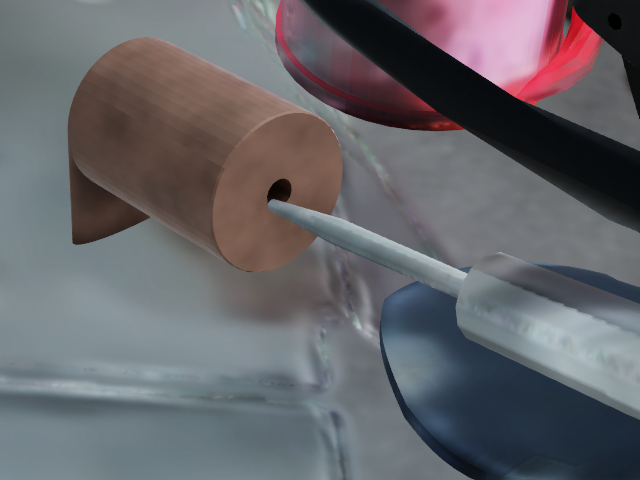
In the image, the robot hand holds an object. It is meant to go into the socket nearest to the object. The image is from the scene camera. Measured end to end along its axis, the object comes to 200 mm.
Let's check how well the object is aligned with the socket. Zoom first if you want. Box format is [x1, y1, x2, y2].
[220, 150, 380, 310]
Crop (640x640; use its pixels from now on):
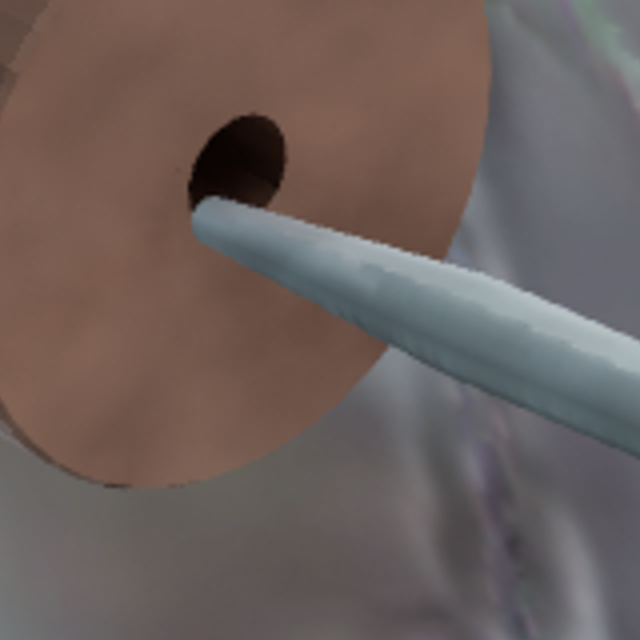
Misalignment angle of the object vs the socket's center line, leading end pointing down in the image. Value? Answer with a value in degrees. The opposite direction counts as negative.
+4.2
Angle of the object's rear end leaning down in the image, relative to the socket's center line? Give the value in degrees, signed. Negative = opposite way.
-4.2
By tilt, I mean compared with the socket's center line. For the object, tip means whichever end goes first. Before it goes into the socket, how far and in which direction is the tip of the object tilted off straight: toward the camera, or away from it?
5.1° away from the camera
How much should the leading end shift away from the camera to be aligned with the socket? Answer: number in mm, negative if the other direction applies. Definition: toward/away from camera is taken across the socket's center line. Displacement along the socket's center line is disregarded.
+2
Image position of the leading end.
(210, 219)
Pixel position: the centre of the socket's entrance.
(237, 173)
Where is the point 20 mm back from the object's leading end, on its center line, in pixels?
(428, 312)
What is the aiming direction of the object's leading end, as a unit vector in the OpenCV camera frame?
[-0.64, -0.28, 0.72]
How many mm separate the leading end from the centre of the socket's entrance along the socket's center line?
2 mm
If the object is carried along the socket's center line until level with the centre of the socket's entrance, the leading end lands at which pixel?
(190, 208)
